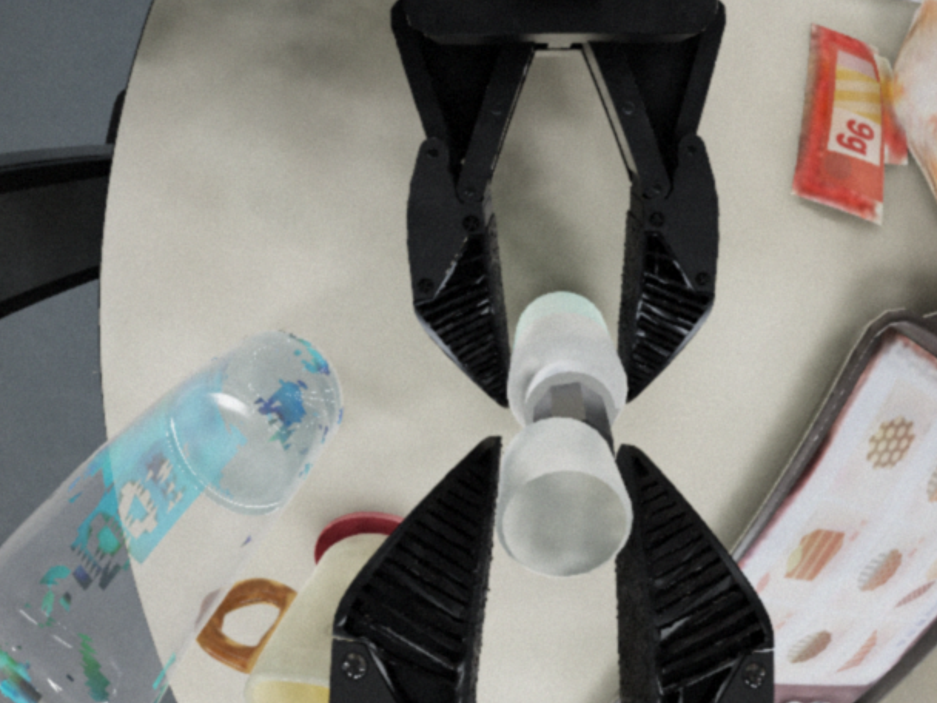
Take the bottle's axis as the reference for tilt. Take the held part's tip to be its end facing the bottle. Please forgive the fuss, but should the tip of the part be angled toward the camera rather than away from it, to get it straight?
Yes

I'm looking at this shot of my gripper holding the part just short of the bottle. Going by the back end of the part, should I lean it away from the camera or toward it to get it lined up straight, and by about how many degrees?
Away from the camera, 8.2°

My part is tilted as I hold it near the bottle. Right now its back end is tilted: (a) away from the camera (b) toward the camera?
b

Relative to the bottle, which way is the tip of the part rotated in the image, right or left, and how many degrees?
Left, 2.0 degrees

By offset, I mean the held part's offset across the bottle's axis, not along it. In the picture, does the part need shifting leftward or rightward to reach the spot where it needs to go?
It needs shifting rightward.

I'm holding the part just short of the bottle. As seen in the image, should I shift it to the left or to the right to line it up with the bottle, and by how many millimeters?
To the right, 4.4 mm
